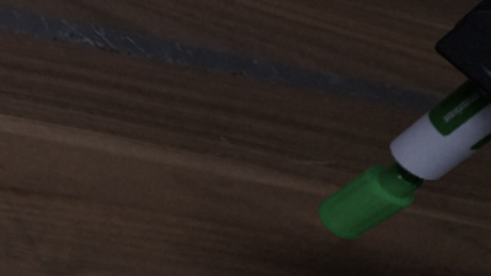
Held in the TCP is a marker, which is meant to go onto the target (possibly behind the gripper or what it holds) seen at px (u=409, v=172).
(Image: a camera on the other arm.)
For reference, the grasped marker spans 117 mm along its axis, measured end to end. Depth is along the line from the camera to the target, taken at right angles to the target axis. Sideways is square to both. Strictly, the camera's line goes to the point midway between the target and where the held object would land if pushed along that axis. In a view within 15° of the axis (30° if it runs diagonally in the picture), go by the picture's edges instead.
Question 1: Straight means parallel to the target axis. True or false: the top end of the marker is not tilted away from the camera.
False
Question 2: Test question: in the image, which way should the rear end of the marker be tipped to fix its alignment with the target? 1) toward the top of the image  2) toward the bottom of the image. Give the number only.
2
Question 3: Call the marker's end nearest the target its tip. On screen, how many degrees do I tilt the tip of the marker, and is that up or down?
4.0°, up
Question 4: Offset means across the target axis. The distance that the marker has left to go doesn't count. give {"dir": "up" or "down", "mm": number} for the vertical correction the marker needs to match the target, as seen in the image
{"dir": "down", "mm": 2.4}
